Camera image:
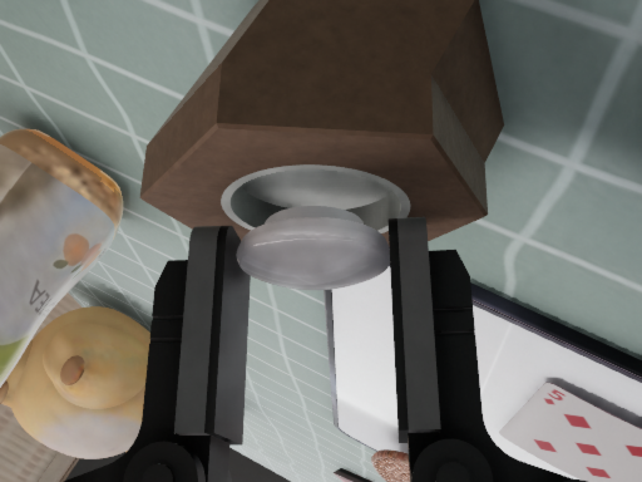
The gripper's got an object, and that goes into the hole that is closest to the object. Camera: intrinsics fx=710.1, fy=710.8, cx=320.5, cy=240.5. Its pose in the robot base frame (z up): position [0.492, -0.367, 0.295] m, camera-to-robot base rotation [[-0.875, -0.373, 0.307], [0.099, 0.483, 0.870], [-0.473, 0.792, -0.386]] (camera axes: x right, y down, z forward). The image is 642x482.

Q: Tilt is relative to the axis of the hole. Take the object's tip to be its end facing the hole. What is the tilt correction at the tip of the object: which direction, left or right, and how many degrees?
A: Right, 2°
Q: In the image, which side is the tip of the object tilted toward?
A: Left
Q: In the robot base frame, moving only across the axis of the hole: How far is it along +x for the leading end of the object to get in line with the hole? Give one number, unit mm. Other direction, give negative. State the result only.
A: 0.2
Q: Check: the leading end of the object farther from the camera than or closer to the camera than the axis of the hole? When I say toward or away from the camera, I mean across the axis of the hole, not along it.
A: Closer
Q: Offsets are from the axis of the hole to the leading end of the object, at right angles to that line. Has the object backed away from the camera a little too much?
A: No
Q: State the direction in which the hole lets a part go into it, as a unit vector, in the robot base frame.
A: [0.44, -0.13, -0.89]
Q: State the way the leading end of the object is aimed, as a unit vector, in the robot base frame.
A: [0.46, -0.13, -0.88]
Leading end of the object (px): [314, 226]
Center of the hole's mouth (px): [315, 208]
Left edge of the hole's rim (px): [230, 205]
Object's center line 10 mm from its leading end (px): [314, 274]
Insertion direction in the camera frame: [0.03, -0.93, 0.36]
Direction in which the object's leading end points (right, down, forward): [0.00, -0.93, 0.37]
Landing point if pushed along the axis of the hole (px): [314, 204]
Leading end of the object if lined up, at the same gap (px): [315, 230]
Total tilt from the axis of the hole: 2 degrees
